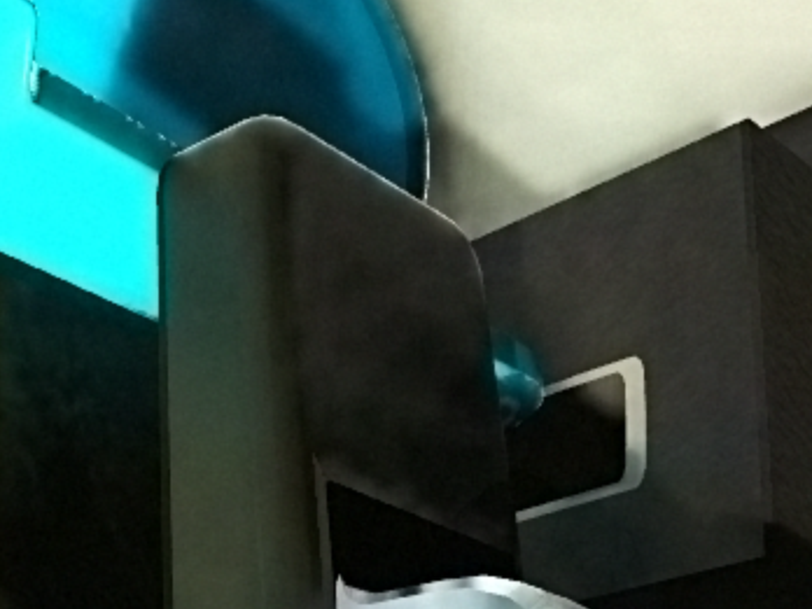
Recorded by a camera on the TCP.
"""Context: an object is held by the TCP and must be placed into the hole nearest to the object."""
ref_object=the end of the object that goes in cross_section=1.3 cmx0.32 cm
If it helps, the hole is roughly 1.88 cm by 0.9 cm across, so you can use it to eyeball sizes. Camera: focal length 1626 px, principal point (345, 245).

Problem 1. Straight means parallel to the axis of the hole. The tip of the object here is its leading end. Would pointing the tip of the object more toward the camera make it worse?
No

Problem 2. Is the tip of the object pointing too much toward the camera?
No

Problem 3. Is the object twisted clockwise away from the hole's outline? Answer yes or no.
No

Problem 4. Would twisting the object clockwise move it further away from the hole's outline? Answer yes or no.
No

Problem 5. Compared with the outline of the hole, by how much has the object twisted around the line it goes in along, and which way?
Anticlockwise, 7.4°.

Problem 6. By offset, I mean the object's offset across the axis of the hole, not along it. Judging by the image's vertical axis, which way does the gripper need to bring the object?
Down

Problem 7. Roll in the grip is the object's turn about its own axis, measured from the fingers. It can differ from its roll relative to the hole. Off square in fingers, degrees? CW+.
-2.1°
